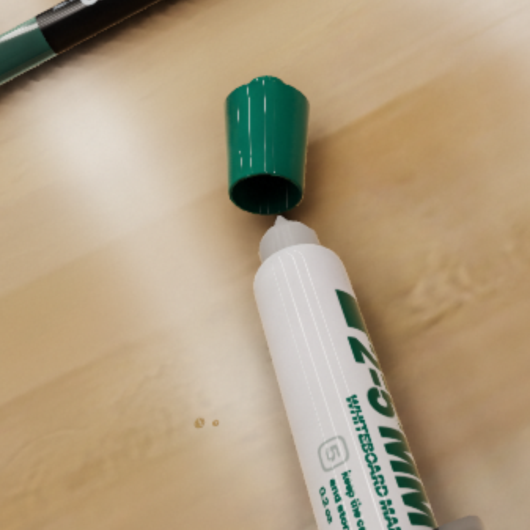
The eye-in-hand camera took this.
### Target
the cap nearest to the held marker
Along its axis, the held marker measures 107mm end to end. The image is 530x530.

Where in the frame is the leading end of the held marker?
(279, 217)

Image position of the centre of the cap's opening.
(265, 194)

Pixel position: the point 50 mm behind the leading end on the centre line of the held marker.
(345, 426)

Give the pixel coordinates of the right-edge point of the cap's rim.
(300, 195)

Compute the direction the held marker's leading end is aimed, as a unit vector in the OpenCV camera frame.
[-0.24, -0.75, 0.62]

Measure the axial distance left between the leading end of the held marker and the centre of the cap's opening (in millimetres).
5.1 mm

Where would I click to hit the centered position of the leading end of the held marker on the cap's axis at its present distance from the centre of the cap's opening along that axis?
(265, 216)

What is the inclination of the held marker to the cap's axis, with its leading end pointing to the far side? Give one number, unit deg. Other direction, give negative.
+12

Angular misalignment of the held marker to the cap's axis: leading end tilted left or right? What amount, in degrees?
Left, 13°

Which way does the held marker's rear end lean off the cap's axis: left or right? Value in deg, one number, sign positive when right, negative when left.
+13

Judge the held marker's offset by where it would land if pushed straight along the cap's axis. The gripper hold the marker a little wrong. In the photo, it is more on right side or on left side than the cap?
Right side

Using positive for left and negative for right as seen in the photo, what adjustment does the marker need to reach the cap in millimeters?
+2.7 mm
